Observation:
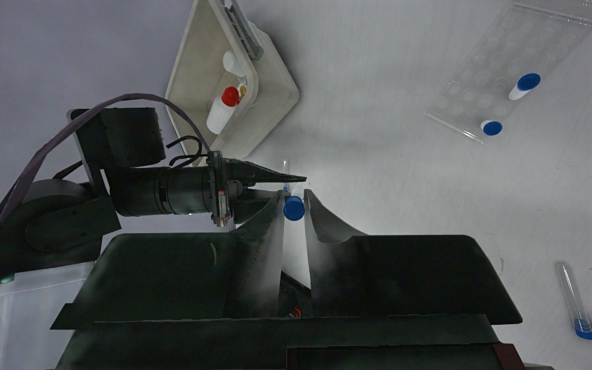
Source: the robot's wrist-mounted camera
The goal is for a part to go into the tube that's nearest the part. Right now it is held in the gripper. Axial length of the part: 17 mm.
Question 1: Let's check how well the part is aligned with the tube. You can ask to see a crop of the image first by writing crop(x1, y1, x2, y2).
crop(230, 150, 330, 250)
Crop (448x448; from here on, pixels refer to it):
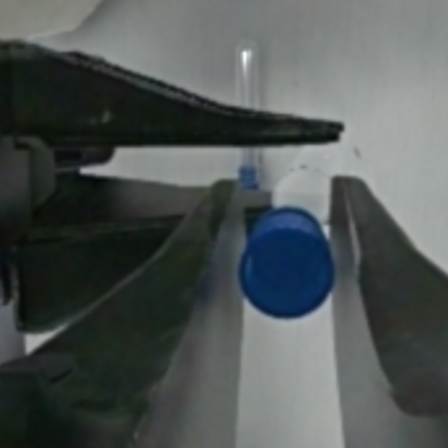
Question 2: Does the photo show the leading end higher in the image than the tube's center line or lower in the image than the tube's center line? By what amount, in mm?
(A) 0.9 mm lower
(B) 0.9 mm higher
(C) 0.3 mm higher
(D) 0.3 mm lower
A
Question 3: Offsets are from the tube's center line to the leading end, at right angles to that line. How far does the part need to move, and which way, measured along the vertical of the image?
0.9 mm toward the top
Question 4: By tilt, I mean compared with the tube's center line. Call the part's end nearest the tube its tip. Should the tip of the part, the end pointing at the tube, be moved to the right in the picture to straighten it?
Yes
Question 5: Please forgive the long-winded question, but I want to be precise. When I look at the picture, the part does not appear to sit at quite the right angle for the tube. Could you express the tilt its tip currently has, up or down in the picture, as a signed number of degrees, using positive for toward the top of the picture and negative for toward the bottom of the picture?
+6°
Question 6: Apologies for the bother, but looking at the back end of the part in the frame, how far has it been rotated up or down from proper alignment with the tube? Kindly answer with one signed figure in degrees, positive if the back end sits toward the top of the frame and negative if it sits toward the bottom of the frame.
-6°
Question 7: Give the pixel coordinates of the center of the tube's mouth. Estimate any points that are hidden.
[304, 198]
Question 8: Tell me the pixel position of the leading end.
[288, 238]
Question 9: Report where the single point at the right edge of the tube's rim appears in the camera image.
[334, 199]
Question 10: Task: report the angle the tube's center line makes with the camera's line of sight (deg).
9
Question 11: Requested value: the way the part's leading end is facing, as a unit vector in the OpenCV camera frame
[0.01, -0.20, 0.98]
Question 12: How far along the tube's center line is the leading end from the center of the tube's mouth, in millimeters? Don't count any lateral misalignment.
Hard to tell from nearly end-on: probably 21 to 39 mm. A side view would settle it.
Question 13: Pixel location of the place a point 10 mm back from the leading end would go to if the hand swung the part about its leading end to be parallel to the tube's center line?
[282, 251]
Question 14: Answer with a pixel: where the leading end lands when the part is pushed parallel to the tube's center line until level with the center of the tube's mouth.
[303, 203]
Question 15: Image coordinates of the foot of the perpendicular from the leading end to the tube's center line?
[289, 232]
